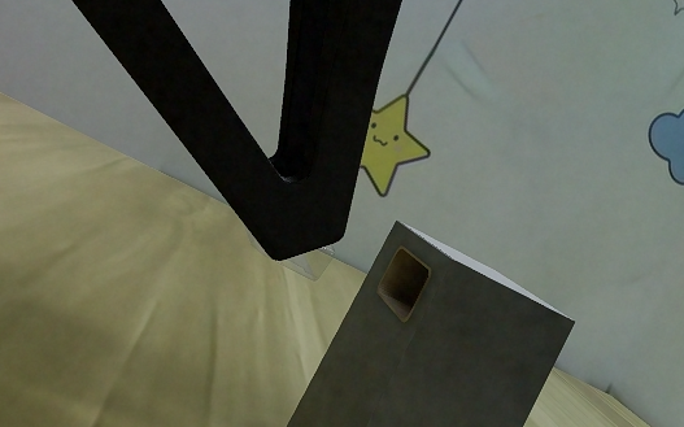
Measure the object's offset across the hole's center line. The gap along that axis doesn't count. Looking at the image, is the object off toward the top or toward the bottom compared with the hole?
It's off toward the bottom of the image.
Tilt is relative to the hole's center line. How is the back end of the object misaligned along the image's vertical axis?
Tilted up
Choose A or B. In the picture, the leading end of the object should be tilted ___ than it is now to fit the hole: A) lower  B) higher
B
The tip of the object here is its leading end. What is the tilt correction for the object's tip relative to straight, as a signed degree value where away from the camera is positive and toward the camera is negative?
-7°
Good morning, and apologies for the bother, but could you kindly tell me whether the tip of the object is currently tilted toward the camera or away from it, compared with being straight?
Away
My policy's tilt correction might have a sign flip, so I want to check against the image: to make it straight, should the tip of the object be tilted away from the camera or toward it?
The tip should be tilted toward the camera.
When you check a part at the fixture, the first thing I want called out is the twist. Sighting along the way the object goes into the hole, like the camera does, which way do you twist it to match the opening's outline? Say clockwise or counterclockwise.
counterclockwise
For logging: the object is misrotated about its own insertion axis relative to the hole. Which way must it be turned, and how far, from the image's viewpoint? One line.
counterclockwise 8 degrees
